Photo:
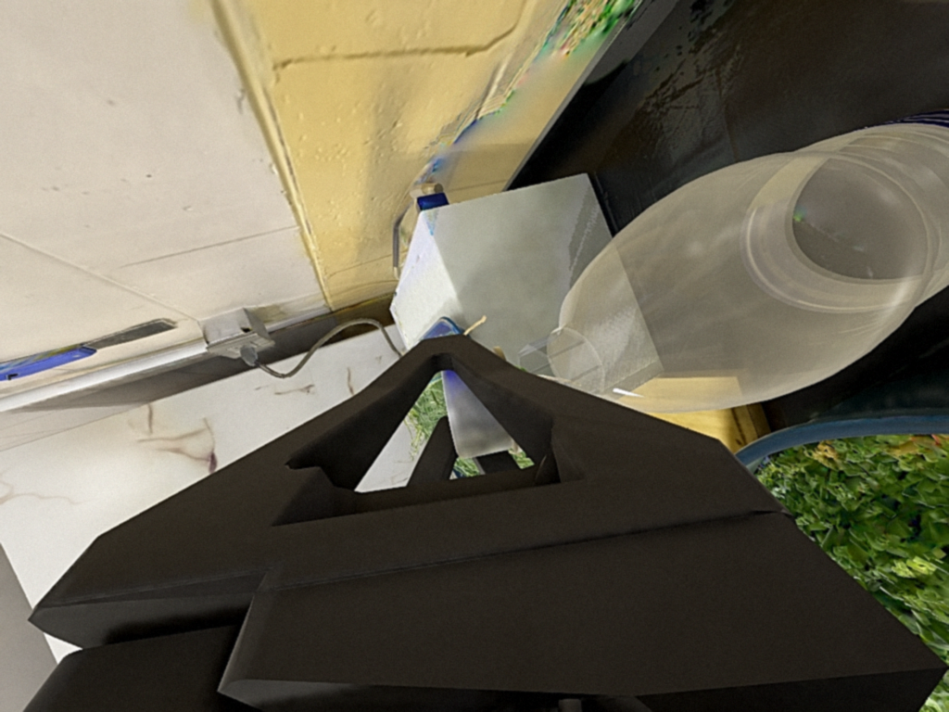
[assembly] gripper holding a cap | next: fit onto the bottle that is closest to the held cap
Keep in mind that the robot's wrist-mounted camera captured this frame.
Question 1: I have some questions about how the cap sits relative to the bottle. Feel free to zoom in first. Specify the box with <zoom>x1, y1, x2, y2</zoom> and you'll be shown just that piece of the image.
<zoom>400, 310, 570, 480</zoom>
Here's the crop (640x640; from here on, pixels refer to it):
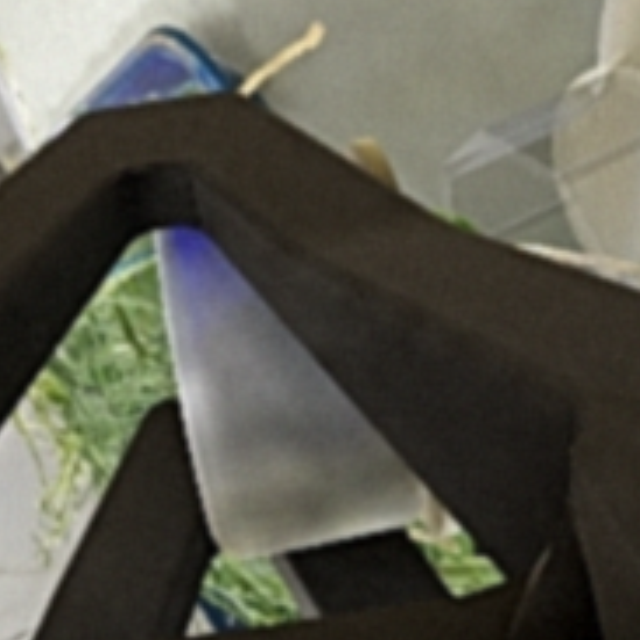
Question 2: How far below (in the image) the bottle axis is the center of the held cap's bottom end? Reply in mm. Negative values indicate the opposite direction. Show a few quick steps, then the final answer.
Leading end at (406, 331), bottle at (526, 268)
Gap along the axis ≈ 12.7 mm
Pushed straight on, it lands at (528, 271)
Its miss has a component of 2.9 px down in the image
Scale that way ≈ 11.76 px/mm
Offset = 2.9 / 11.76 = 0.2 mm
Answer: +0.2
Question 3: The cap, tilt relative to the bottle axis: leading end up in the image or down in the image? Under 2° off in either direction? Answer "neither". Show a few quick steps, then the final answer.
Leading end at (406, 331)
10 mm back along its center line: (287, 356)
If it were straight, that would be at (301, 383)
The difference has a component of 31.6 px up in the image
At about 12.53 px/mm, that's 31.6 / 12.53 = 2.5 mm
Its tail end leans asin(2.5 / 10) = 14° that way, so its leading end points down in the image
Answer: Down
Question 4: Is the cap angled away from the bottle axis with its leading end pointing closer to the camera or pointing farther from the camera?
Closer
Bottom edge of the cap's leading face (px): (451, 534)
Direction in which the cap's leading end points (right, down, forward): [0.98, -0.19, 0.06]
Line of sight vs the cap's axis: 82°
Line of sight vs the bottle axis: 61°
